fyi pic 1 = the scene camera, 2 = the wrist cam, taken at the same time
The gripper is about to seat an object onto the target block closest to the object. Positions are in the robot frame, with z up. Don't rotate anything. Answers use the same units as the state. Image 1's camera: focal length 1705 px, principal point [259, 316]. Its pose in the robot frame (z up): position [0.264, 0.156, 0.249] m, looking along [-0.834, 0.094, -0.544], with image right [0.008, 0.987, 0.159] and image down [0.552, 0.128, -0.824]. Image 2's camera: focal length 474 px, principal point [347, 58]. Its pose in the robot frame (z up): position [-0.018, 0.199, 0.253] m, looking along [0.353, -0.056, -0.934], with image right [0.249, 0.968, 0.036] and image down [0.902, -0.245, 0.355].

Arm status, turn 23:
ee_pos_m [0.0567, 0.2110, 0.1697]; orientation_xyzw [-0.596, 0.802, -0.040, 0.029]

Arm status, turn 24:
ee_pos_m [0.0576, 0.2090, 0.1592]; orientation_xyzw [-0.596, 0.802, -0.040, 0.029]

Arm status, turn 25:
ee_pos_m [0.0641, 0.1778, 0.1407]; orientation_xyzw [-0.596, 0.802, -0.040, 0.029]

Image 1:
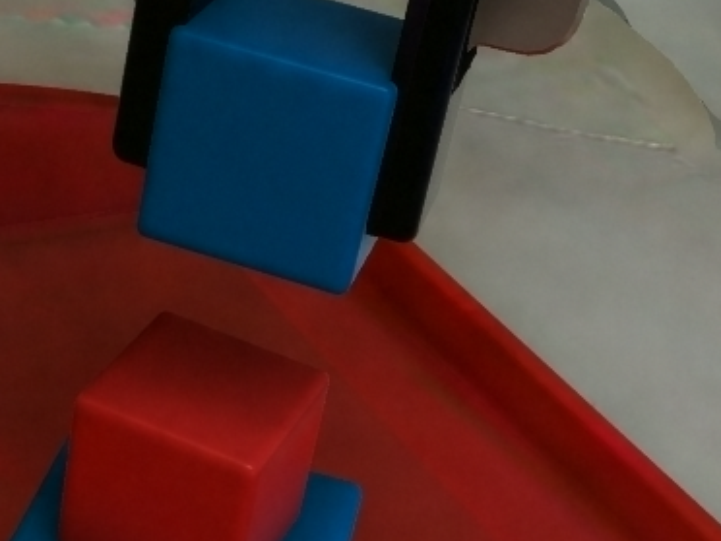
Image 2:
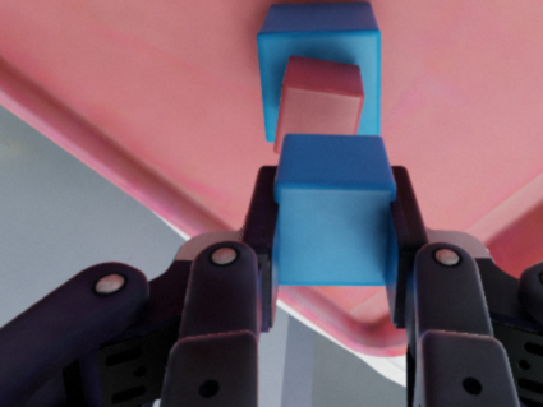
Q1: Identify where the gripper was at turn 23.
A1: [0.0567, 0.2110, 0.1697]

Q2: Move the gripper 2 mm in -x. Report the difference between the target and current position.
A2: [-0.0020, 0.0000, 0.0000]
